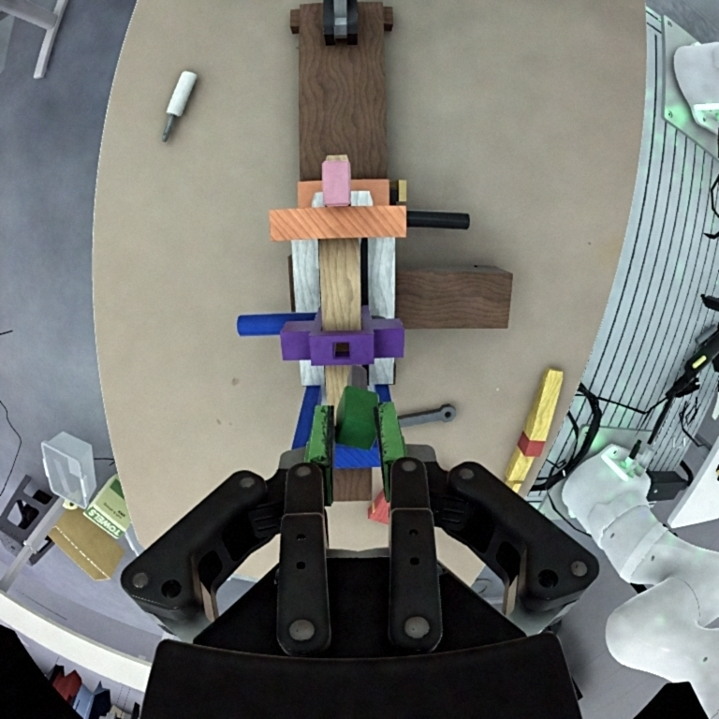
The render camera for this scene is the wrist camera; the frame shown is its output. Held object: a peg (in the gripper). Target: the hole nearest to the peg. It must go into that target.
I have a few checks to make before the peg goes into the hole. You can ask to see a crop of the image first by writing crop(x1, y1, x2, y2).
crop(310, 320, 410, 420)
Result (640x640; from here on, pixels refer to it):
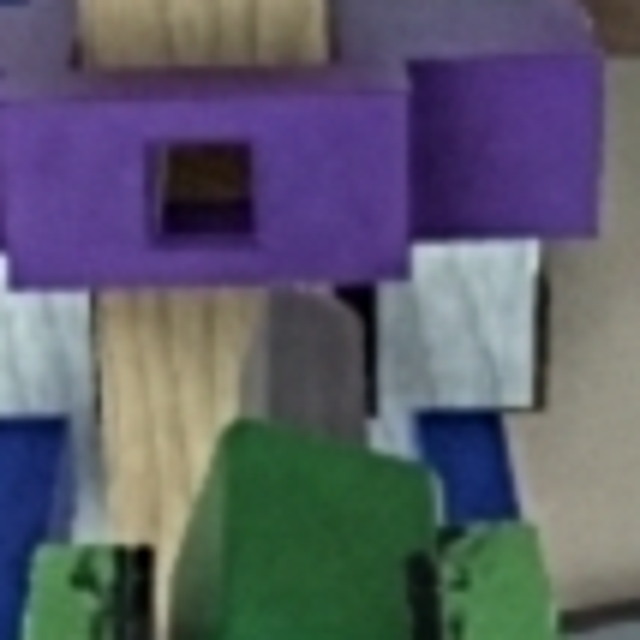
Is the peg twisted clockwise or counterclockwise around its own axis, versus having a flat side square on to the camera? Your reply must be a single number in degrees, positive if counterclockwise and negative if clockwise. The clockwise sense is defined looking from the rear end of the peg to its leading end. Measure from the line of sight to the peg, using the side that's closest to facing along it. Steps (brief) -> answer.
Across its leading end, its midline runs from (264, 305) to (333, 323)
Square to the camera, that would run from (263, 314) to (335, 313)
So it's rolled about 18° clockwise
=> -18
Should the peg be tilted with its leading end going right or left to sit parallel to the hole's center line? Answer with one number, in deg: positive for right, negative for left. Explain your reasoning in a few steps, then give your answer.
Leading end at (299, 314)
30 mm back along its center line: (303, 533)
If it were straight, that would be at (304, 488)
The difference has a component of 0.9 px right
At about 14.2 px/mm, that's 0.9 / 14.2 = 0.1 mm
Its rear end leans asin(0.1 / 30) = 0° that way
=> 0
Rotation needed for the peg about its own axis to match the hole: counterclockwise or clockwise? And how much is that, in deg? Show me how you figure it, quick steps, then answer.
Across its leading end, its midline runs from (264, 305) to (333, 323)
Matched to the hole, that would run from (263, 315) to (335, 313)
So it's rolled about 19° clockwise
=> counterclockwise, 19°
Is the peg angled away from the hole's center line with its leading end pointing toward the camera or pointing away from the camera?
toward
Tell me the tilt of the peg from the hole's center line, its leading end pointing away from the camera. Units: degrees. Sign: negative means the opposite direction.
-7
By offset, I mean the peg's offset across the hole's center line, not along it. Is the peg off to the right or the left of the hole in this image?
The right
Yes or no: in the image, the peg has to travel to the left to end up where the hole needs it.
Yes
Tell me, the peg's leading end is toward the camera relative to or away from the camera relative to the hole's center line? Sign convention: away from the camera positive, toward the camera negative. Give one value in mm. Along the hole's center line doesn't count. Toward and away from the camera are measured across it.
+4.2
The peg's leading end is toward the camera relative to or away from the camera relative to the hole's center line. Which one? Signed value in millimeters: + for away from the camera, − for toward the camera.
+4.2
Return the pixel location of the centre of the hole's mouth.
(204, 193)
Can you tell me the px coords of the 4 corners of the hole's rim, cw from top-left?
(148, 144), (256, 142), (259, 241), (153, 244)
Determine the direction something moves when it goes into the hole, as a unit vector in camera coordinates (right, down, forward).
[-0.02, -0.38, 0.92]
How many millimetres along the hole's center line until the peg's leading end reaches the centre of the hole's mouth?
16.1 mm
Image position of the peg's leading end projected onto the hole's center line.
(199, 265)
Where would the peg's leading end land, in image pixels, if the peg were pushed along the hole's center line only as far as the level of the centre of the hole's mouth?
(297, 239)
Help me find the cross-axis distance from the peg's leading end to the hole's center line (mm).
9.2 mm
